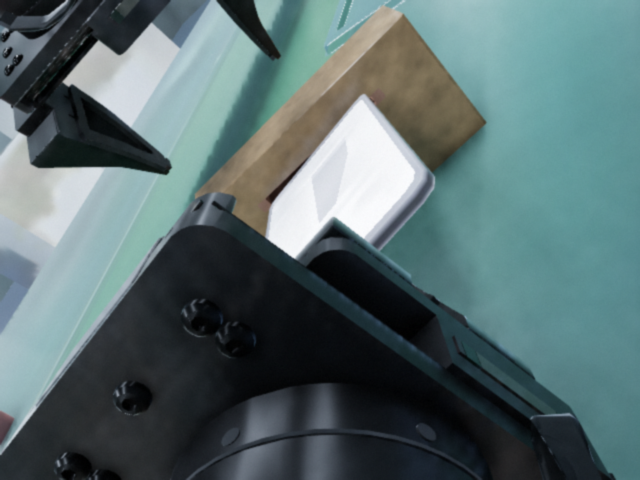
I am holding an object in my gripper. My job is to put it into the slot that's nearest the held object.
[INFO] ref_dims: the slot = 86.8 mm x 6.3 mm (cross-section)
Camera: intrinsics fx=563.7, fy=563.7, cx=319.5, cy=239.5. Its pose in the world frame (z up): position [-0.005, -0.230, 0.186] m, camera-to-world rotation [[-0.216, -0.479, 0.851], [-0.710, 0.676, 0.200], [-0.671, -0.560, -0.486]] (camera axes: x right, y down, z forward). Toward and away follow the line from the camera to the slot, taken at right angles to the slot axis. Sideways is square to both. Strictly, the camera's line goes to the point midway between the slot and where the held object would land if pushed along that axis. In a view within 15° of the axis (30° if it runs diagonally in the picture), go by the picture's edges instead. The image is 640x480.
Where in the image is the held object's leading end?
(318, 152)
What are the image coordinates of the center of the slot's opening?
(320, 152)
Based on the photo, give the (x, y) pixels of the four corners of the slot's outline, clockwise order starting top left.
(265, 198), (370, 96), (377, 103), (272, 205)
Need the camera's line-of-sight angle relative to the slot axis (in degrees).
23.9
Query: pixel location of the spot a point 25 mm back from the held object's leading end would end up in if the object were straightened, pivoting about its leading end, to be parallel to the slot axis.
(327, 168)
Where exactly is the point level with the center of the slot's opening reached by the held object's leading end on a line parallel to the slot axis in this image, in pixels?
(314, 147)
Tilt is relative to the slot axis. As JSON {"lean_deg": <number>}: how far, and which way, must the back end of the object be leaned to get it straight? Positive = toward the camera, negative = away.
{"lean_deg": -11.7}
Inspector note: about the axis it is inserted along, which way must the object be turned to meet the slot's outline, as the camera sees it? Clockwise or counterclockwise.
clockwise
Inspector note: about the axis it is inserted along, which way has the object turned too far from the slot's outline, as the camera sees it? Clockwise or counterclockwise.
counterclockwise
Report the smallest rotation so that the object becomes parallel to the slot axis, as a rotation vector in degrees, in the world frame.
[0, -13, 3]
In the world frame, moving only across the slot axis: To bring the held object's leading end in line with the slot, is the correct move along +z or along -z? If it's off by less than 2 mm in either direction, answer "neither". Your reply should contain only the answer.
-z
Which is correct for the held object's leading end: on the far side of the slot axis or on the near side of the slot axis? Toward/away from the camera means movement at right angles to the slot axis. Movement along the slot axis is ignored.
Near side
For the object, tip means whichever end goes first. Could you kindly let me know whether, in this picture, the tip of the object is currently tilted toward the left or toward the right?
The tip is tilted toward the right.
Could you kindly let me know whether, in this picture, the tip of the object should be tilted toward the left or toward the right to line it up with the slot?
The tip should be tilted toward the left.
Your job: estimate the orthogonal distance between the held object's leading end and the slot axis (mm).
4.6
